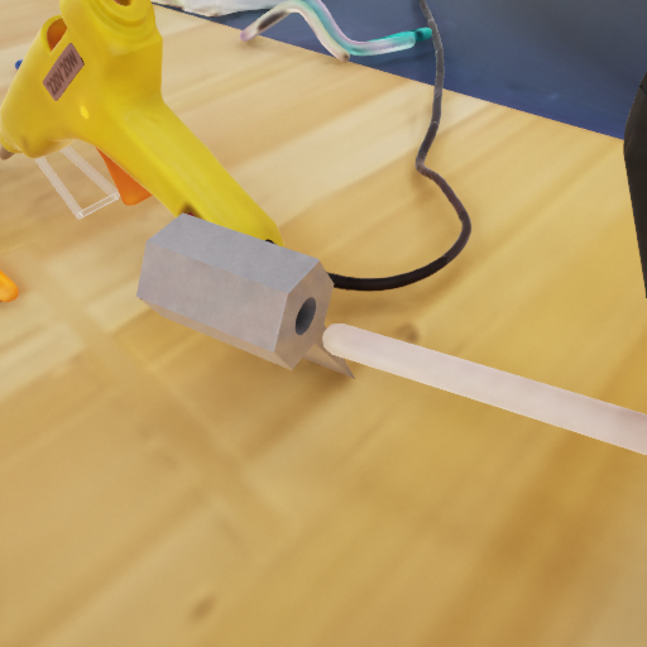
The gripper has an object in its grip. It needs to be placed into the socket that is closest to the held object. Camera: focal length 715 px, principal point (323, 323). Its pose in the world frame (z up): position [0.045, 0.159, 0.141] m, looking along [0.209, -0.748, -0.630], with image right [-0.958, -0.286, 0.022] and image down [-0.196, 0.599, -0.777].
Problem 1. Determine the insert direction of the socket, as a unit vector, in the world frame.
[0.97, -0.23, 0.00]
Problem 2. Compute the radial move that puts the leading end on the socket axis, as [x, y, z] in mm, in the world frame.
[0.7, 2.8, 6.1]
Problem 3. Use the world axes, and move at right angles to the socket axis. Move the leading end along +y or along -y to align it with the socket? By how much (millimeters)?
+y, 2.8 mm
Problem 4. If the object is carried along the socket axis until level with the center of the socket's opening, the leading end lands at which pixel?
(311, 329)
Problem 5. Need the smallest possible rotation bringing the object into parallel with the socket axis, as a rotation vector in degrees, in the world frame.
[-1, -4, 0]
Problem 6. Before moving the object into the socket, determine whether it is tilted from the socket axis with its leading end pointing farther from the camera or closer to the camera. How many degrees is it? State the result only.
Farther, 2.9°
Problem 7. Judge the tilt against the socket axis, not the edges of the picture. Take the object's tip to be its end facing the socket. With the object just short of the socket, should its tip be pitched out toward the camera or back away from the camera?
Out toward the camera
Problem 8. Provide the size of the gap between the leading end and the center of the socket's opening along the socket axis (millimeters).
3.9 mm
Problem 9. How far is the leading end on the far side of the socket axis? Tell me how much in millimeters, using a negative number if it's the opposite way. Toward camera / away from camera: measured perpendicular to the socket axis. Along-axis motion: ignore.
6.2
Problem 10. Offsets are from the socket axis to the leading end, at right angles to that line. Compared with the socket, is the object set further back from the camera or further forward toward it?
Further back
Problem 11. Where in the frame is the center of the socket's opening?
(305, 316)
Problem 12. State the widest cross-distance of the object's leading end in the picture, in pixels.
27 px
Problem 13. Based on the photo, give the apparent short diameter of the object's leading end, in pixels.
11 px
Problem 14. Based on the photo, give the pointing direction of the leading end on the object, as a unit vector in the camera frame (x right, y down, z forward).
[-0.87, -0.27, 0.42]
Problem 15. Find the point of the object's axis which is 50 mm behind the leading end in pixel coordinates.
(530, 400)
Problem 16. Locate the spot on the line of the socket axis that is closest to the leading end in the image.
(319, 321)
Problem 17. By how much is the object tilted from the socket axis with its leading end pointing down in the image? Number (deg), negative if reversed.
3.2
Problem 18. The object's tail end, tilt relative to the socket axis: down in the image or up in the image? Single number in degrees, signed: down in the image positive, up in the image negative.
-3.2
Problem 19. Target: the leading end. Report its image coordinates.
(325, 335)
